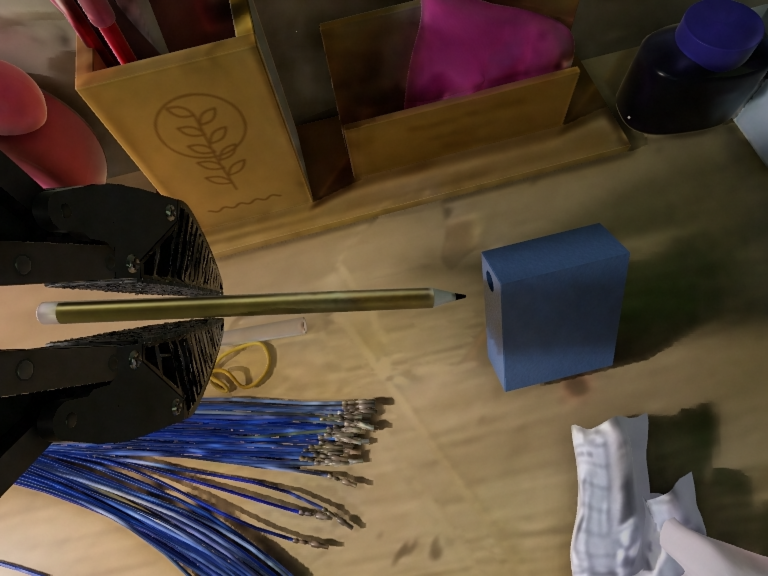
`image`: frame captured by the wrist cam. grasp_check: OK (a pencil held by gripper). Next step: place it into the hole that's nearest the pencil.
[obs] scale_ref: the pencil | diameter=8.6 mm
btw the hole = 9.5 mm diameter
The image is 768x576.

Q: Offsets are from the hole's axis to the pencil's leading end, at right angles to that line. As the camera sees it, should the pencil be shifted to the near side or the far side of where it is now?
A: the far side

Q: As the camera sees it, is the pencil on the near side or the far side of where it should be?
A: the near side

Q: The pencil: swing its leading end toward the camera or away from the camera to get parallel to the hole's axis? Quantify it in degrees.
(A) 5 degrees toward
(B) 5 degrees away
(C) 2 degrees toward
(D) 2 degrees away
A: A

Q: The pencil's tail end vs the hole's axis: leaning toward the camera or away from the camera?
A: toward

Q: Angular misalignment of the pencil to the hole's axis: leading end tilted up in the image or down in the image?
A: down

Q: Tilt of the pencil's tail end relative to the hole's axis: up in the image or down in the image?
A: up
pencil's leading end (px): (466, 296)
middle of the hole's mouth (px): (489, 281)
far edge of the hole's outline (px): (487, 281)
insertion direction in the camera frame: [0.97, -0.24, 0.03]
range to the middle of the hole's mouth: 21.7 cm
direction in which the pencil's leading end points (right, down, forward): [0.99, -0.04, 0.11]
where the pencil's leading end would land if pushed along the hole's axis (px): (494, 289)
